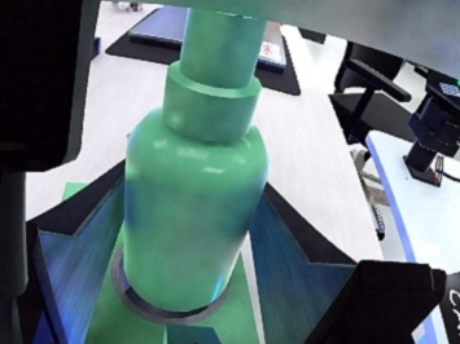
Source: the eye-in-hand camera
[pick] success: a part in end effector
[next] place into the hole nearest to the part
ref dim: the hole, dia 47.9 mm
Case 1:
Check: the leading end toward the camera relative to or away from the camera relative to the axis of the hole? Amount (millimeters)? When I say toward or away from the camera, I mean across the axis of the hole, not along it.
away, 1 mm

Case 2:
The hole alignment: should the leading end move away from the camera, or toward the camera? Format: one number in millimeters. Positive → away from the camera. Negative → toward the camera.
-1

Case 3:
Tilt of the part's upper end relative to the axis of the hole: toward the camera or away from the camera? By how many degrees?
0°

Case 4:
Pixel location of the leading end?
(176, 268)

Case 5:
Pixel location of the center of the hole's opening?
(171, 271)

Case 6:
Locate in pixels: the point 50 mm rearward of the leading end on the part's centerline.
(192, 183)

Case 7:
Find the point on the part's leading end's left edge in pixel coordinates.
(126, 258)

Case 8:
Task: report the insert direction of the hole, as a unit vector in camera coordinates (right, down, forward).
[-0.19, 0.70, 0.69]

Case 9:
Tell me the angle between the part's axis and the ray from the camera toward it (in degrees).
37°

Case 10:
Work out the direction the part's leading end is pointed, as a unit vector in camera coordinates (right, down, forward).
[-0.19, 0.70, 0.69]

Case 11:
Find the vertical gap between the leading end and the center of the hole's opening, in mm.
3 mm

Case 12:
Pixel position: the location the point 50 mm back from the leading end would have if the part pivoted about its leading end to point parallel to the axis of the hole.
(193, 183)

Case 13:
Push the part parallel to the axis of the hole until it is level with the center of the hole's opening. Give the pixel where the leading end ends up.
(175, 271)

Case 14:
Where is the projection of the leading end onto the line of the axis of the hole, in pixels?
(171, 268)

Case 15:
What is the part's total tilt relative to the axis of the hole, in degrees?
0°
